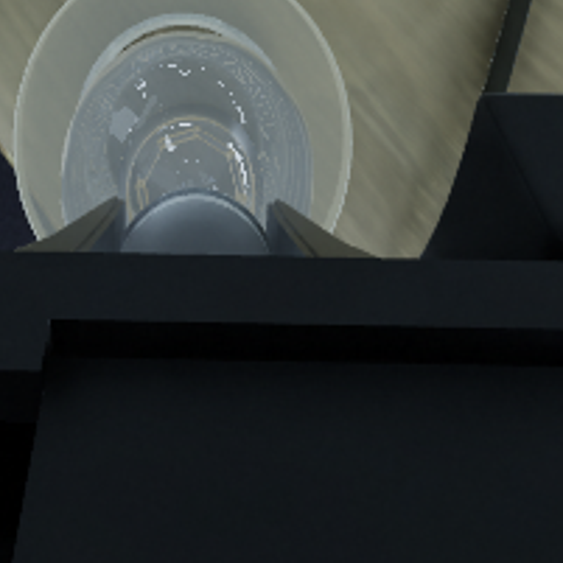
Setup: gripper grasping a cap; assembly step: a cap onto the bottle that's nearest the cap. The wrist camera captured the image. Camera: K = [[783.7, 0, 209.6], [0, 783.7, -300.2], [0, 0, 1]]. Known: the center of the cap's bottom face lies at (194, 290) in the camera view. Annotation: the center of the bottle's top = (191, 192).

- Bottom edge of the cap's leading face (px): (193, 404)
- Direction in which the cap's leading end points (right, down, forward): [-0.01, 0.49, 0.87]
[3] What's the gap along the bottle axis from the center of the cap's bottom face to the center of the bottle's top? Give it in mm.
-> Can't tell exactly when looking along the axis: roughly 9 to 28 mm. A side view would settle it.
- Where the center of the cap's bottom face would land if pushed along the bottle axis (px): (192, 264)
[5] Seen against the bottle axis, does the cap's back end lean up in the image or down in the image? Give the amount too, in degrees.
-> Hard to tell from this view: probably between 25° up and 10° down. A closer look or another angle would help.
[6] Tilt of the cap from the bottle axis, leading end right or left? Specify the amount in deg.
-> Unclear from this view: somewhere between 6° left and 29° right. A closer look or another angle would help.
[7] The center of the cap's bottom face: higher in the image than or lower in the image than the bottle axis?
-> Lower
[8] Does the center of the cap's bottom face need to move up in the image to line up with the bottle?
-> Yes
